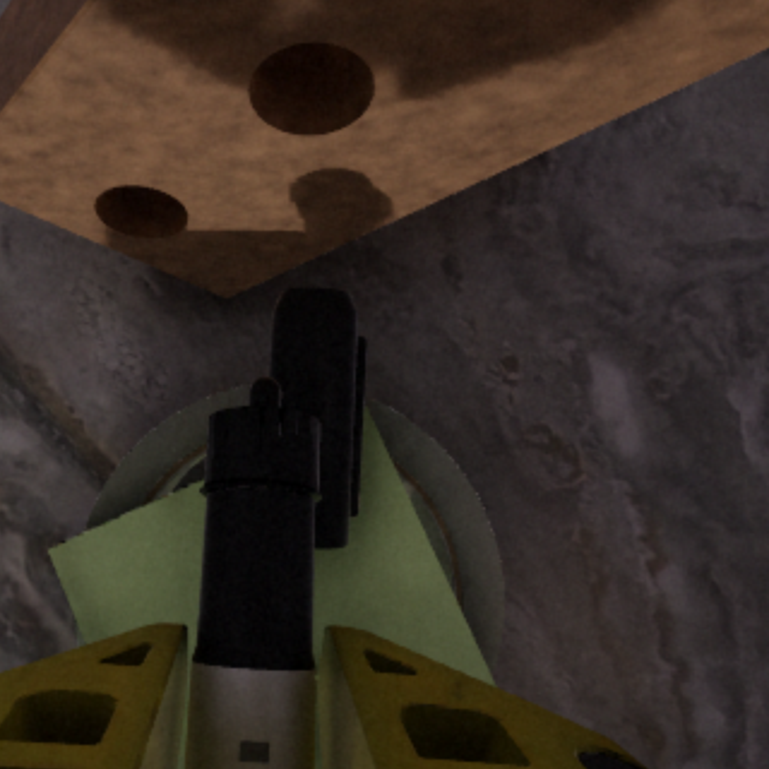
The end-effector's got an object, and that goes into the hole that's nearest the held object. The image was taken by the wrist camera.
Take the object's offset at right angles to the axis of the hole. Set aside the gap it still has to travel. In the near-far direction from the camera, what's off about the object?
It's too far from the camera.

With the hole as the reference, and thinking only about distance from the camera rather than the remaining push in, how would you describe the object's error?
Further from the camera than the target

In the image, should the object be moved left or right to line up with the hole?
Right

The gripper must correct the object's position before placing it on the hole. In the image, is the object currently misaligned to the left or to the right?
To the left

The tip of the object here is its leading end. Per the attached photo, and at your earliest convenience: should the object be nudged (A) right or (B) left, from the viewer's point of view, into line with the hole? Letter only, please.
A
